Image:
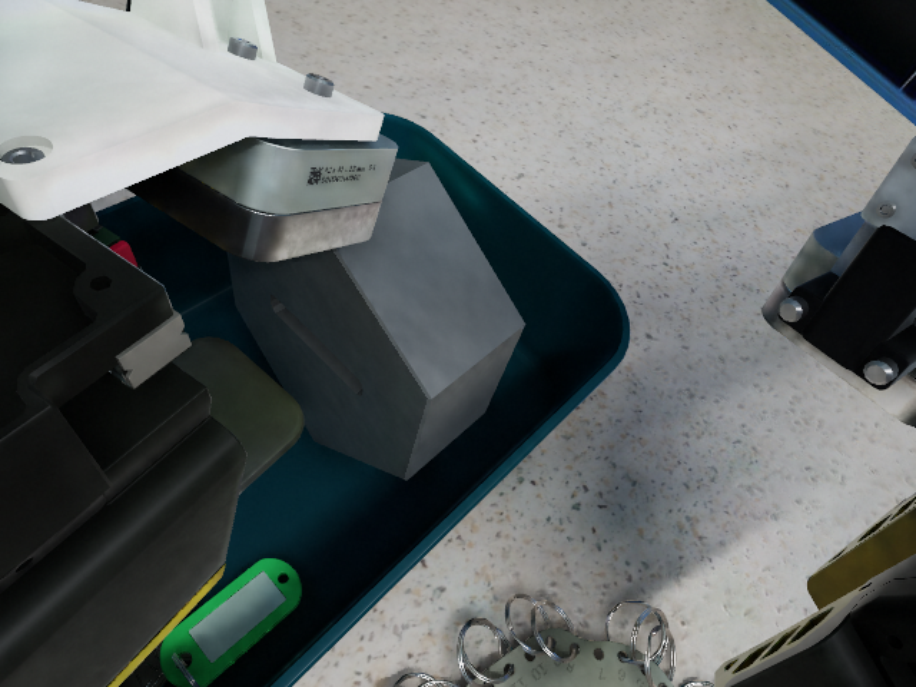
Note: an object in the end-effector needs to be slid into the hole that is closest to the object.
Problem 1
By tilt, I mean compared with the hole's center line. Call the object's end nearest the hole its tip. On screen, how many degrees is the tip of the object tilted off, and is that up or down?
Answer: 5°, up
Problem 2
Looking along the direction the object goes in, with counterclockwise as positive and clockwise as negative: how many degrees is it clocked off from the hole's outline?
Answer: -8°
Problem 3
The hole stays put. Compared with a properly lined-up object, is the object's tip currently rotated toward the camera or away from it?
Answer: The tip is rotated 9° away from the camera.
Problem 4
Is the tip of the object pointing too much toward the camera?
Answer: No
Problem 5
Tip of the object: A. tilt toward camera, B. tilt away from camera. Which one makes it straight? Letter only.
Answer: A
